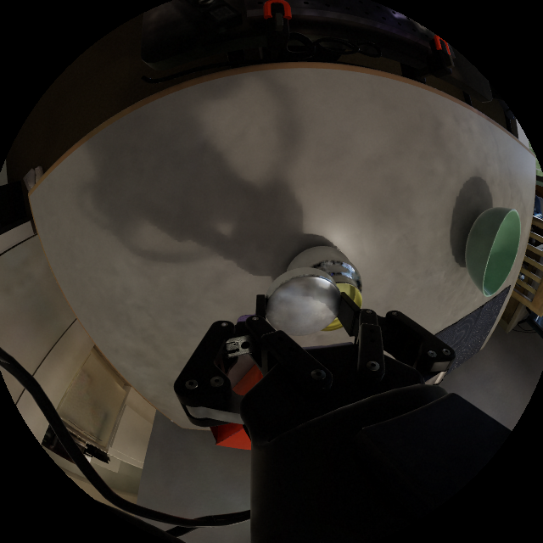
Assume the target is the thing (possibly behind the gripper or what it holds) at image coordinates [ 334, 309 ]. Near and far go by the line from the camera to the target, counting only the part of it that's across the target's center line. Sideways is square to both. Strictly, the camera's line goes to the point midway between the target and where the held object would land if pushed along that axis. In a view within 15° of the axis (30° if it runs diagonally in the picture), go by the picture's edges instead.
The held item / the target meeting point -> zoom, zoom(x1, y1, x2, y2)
zoom(180, 180, 420, 420)
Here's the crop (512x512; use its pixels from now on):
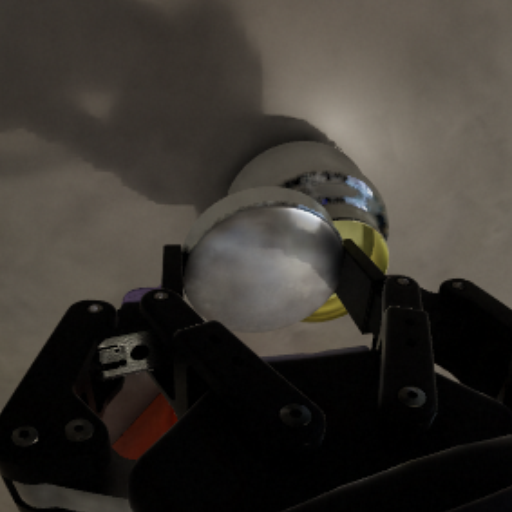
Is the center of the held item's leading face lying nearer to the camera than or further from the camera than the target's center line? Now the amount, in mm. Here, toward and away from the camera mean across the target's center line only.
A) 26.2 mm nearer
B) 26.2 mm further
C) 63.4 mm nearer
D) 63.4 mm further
A
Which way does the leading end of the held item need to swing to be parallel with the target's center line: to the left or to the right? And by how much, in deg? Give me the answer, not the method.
1° left
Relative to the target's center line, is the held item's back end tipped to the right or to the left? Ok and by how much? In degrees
1° left
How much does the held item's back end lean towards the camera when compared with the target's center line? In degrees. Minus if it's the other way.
-1
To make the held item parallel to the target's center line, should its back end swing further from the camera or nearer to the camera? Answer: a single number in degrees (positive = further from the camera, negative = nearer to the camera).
-1
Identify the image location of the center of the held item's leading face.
(261, 256)
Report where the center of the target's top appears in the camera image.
(330, 275)
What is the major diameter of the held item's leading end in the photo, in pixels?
158
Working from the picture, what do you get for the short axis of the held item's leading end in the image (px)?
124
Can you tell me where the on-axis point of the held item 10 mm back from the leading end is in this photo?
(265, 272)
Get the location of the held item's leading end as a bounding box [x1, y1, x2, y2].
[181, 186, 336, 313]
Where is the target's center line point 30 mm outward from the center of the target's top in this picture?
(353, 322)
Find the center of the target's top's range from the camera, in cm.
18.9 cm
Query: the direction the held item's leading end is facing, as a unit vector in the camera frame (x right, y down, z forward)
[-0.05, -0.48, 0.88]
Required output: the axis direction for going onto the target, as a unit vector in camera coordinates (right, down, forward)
[-0.06, -0.45, 0.89]
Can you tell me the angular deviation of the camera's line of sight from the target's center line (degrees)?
43
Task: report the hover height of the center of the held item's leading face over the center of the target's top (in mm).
1.5
